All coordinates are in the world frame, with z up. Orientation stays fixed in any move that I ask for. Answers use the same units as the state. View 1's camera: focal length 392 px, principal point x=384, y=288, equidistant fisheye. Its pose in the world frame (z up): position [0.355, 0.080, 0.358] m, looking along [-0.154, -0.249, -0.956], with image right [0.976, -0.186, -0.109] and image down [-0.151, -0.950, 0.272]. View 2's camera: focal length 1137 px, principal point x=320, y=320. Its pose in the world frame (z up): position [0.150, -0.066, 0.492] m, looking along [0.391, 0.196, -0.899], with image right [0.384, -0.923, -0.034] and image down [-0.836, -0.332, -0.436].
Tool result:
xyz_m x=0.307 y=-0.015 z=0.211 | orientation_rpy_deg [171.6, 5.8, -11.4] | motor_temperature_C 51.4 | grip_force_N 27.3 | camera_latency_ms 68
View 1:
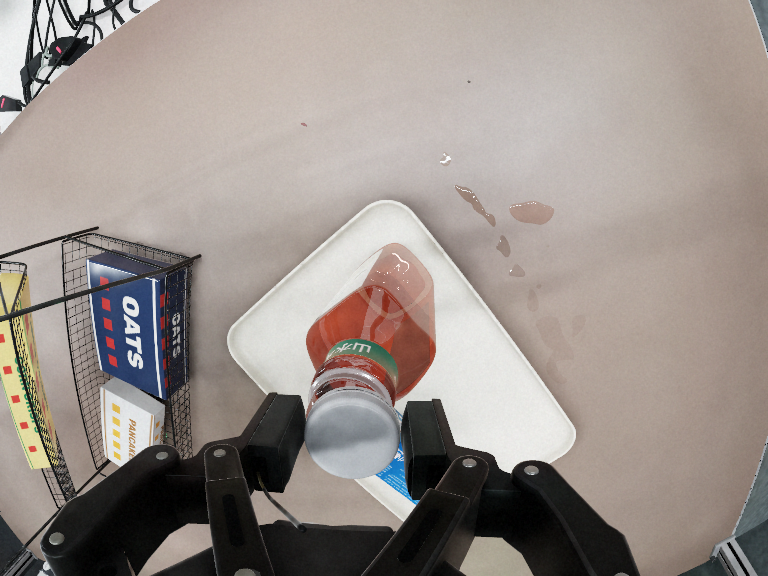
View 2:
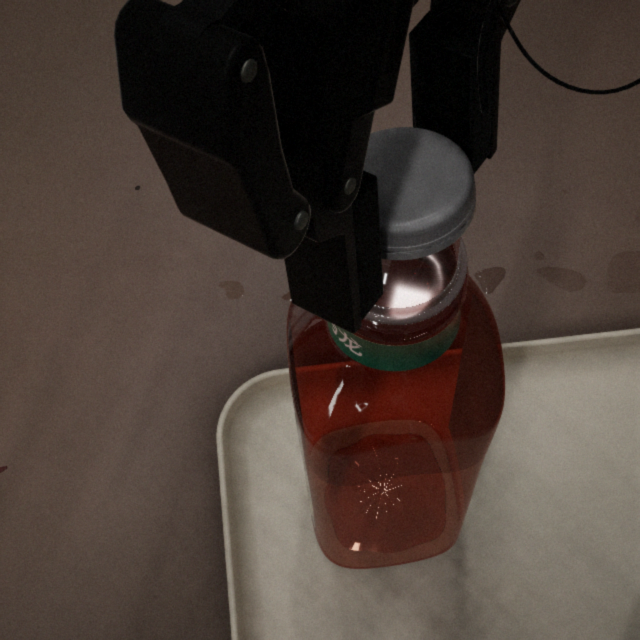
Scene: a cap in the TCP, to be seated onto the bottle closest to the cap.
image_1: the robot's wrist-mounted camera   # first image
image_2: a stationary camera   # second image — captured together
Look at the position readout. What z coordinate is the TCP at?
0.211 m
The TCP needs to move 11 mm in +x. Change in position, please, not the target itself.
x=0.011 y=0.000 z=0.000
